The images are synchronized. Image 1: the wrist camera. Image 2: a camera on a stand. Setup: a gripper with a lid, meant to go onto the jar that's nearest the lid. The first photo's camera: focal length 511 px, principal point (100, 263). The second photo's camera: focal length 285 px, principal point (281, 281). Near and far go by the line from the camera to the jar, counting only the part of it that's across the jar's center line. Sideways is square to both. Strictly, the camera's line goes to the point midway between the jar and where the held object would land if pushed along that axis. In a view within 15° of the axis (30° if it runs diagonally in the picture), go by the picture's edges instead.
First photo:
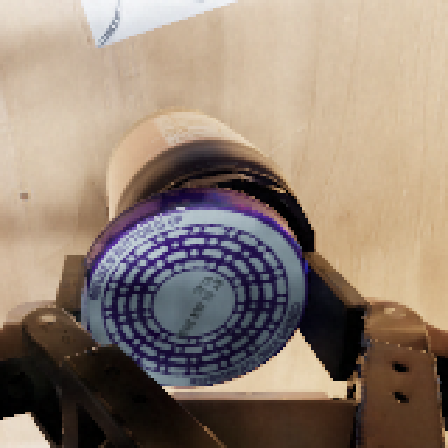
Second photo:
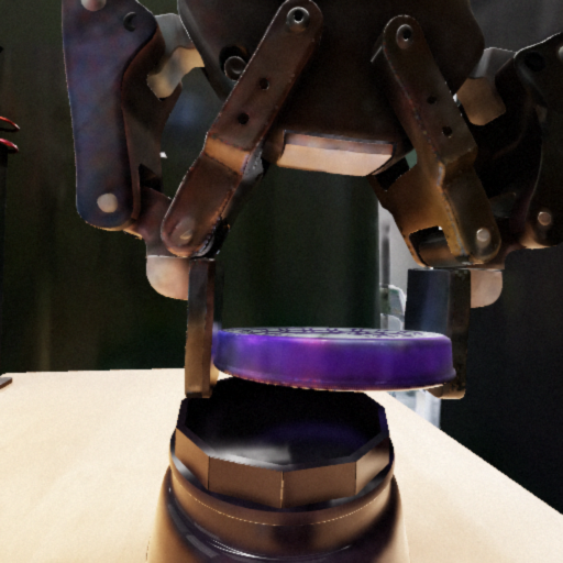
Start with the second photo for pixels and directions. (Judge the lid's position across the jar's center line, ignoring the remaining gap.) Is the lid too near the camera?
No
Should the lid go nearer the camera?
Yes
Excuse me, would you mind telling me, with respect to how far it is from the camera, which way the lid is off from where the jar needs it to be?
Too far from the camera
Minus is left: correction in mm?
-13 mm
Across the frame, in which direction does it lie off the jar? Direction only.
right
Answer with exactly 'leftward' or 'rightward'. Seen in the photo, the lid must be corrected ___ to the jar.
leftward
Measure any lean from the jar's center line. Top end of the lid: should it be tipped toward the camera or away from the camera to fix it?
toward
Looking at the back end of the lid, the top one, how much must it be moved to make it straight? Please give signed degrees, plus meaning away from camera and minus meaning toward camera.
-7°
